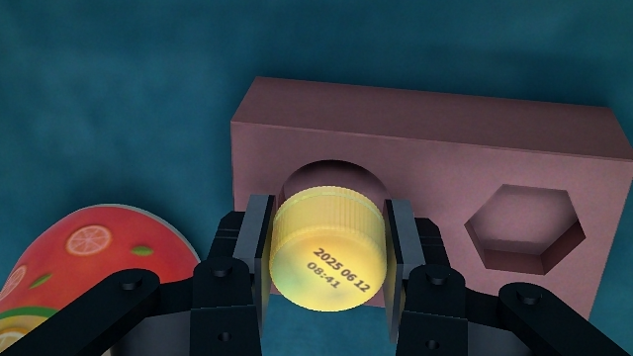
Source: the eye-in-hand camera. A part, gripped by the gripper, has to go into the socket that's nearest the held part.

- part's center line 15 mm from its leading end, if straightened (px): [321, 263]
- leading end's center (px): [328, 230]
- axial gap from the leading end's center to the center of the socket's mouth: 16 mm
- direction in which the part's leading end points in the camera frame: [0.03, -0.59, 0.80]
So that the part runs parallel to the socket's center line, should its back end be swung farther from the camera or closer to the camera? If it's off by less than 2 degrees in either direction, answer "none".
closer
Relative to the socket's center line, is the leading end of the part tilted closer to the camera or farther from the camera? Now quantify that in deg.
closer, 5 degrees
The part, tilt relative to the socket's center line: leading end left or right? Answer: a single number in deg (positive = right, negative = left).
-7
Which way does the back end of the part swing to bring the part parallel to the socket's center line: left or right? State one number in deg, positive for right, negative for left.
-7
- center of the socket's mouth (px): [335, 210]
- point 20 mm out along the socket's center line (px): [326, 250]
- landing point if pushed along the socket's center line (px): [335, 198]
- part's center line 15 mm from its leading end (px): [327, 268]
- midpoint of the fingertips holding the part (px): [328, 238]
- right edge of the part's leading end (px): [384, 237]
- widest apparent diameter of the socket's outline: 117 px
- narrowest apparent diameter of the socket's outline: 97 px
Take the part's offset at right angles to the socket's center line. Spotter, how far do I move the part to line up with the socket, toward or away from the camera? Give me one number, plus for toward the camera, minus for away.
-4 mm
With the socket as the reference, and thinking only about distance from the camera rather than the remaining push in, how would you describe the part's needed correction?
Further from the camera
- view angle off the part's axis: 41 degrees
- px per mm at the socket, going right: 3.4
